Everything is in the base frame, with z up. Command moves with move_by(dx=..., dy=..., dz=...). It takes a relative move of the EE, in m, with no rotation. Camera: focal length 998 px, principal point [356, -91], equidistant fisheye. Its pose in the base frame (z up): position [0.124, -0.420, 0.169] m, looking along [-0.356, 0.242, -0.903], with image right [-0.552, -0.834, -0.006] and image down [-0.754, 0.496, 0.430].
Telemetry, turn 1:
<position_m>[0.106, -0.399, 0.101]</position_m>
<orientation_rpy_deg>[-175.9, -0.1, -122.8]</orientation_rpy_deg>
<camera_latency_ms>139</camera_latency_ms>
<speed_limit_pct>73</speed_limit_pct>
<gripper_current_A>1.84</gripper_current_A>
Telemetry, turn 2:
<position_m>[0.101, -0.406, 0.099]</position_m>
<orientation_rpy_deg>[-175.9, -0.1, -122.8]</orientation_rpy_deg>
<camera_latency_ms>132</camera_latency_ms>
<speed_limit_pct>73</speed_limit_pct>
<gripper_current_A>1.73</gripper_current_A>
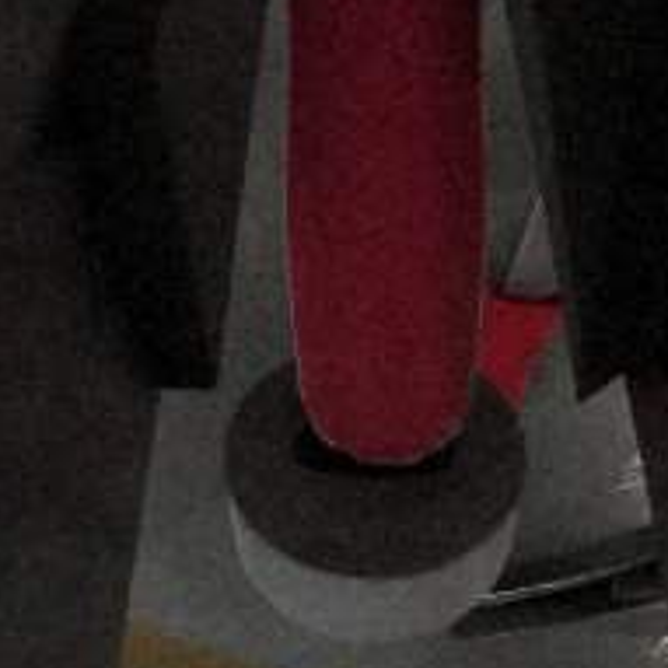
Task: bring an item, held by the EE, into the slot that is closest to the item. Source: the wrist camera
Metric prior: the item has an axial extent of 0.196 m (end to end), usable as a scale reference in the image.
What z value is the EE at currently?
0.099 m
